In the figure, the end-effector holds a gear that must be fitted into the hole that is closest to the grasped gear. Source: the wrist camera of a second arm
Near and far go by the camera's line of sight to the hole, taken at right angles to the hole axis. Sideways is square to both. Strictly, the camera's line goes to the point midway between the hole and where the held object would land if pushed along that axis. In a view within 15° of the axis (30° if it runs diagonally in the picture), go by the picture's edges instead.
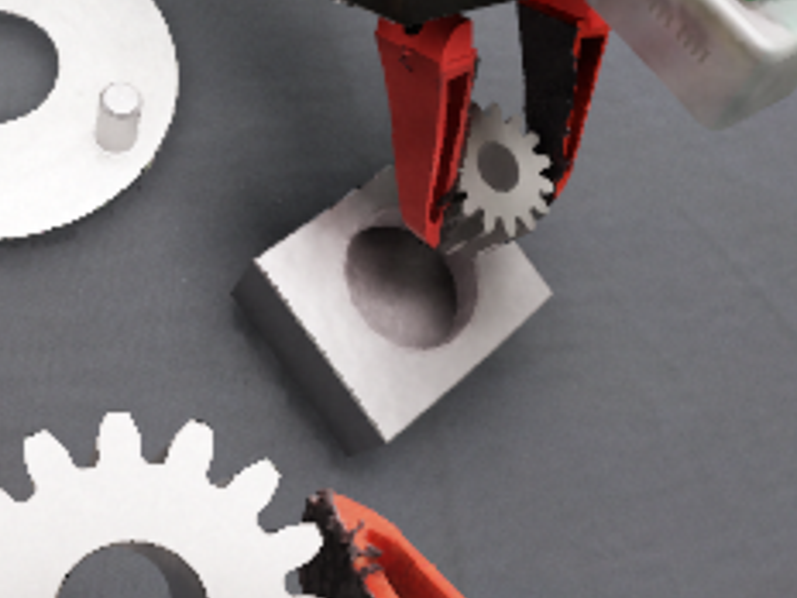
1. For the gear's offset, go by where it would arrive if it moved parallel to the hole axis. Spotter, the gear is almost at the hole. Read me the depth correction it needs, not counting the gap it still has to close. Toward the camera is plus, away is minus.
+26.6 mm

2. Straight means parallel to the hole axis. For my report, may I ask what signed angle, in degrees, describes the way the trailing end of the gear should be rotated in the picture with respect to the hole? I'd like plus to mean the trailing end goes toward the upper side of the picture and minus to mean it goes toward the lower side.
+7°

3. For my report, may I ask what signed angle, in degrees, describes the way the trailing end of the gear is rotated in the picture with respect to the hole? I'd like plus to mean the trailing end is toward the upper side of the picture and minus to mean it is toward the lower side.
-7°

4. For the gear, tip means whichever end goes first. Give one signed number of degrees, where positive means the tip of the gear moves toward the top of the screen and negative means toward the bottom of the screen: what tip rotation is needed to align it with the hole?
-7

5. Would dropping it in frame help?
Yes

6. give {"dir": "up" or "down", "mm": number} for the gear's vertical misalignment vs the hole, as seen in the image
{"dir": "up", "mm": 10.3}

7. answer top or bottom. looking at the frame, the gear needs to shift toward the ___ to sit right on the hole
bottom
